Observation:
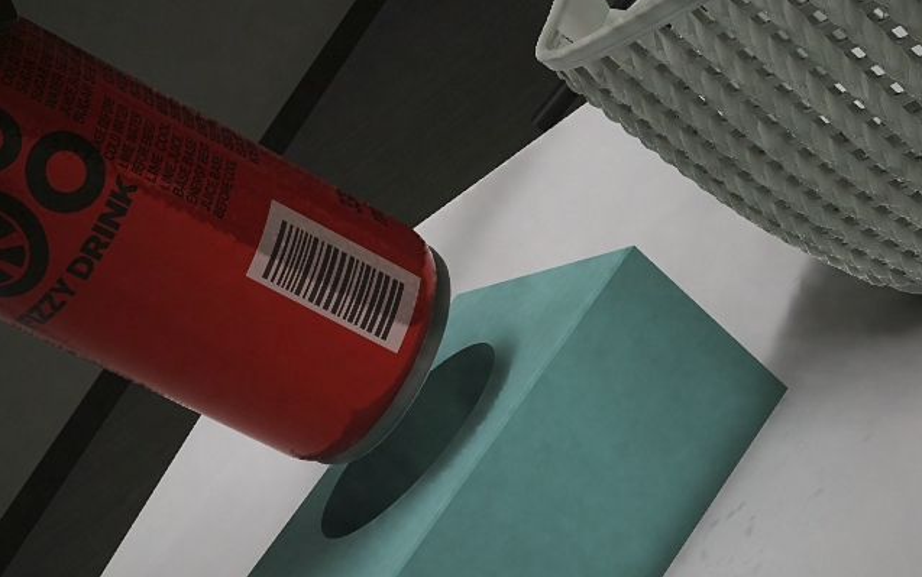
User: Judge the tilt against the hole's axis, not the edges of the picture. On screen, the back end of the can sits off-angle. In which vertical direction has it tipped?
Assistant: Down
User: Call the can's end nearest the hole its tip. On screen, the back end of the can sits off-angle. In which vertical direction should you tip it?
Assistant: Up
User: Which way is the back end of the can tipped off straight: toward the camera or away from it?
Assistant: The back end is tipped toward the camera.
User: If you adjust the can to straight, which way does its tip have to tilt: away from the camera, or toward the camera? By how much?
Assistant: Toward the camera, 10 degrees
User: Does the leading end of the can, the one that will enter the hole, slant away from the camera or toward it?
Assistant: away
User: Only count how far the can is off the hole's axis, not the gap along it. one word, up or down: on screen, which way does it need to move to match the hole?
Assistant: down
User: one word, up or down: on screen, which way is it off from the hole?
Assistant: up
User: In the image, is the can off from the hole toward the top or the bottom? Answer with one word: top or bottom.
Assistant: top
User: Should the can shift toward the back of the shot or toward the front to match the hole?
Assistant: Toward the back
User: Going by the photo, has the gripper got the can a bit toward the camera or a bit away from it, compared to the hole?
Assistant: A bit toward the camera, 14 mm.
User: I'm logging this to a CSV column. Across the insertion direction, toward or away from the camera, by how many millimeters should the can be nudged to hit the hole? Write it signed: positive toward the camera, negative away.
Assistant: -14
